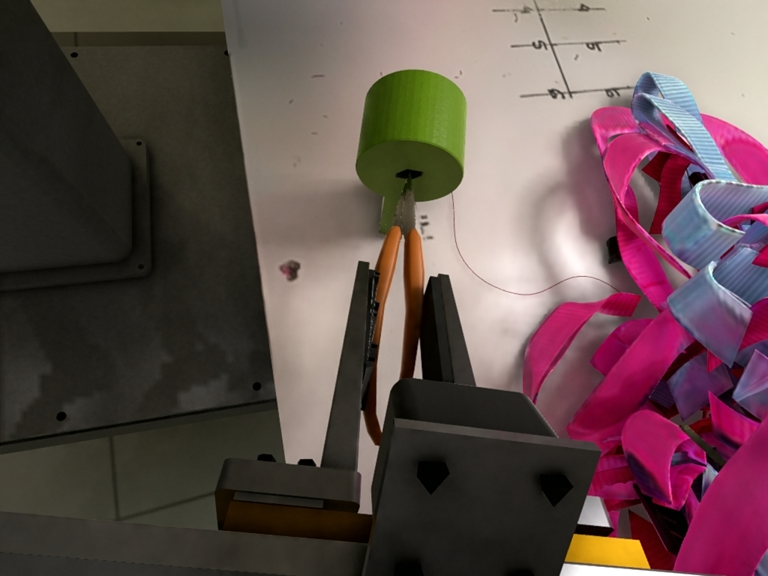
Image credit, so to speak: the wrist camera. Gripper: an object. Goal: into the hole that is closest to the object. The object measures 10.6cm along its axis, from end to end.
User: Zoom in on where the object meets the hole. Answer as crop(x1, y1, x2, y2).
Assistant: crop(360, 130, 460, 230)
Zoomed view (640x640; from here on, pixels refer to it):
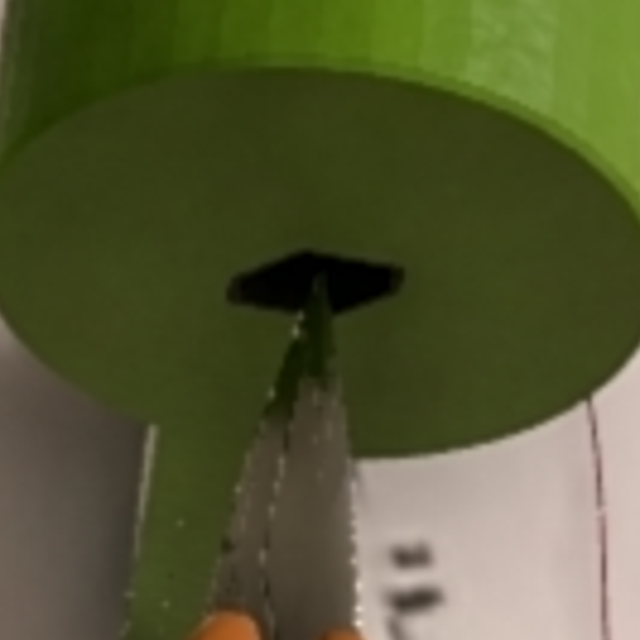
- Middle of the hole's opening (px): (314, 285)
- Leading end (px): (319, 269)
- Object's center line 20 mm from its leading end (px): (290, 549)
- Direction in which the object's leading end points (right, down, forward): [0.11, -0.94, 0.32]
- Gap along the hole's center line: 1.0 mm
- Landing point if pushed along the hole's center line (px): (321, 256)
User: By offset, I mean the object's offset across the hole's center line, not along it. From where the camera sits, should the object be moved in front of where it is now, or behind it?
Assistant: behind
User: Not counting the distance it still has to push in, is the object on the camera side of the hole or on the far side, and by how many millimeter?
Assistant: On the camera side, 3.2 mm.
